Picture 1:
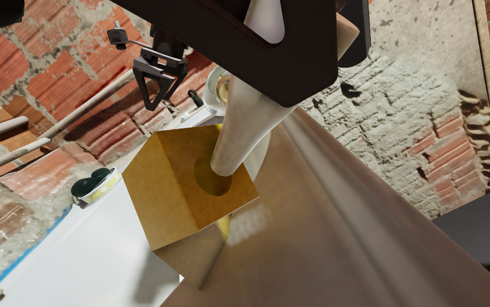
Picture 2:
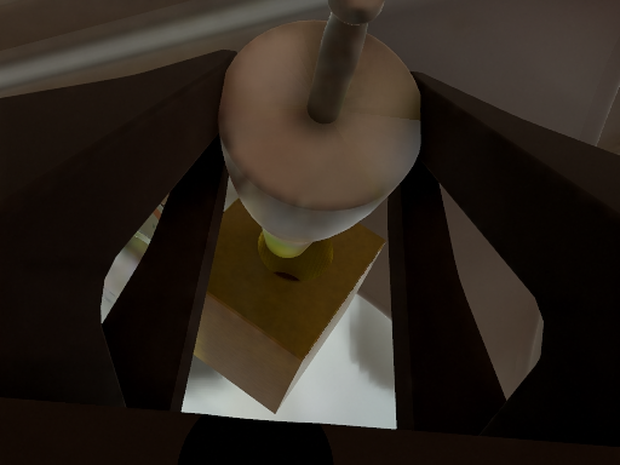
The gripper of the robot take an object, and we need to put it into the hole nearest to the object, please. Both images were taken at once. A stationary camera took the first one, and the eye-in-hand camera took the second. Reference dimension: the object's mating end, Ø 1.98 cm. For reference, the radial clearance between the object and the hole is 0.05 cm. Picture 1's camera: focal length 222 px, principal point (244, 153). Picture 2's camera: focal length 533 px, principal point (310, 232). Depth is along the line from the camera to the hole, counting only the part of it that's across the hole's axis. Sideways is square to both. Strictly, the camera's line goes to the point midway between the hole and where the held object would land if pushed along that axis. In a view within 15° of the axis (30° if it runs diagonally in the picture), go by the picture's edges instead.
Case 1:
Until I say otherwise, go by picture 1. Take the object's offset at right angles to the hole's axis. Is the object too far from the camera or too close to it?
Too far from the camera, by 3.1 mm.

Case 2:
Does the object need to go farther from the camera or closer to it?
Closer to the camera, by 3.1 mm.

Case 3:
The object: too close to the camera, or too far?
Too far

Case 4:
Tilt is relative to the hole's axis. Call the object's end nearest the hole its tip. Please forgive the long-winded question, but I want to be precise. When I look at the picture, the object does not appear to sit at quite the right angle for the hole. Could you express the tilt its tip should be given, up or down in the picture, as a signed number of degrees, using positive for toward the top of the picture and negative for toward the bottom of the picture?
+18°

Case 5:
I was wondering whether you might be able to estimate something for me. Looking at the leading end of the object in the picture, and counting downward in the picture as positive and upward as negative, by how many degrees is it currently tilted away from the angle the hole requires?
+18°

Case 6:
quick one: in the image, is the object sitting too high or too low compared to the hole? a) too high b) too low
a

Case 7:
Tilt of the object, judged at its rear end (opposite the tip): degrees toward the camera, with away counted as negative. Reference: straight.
3°
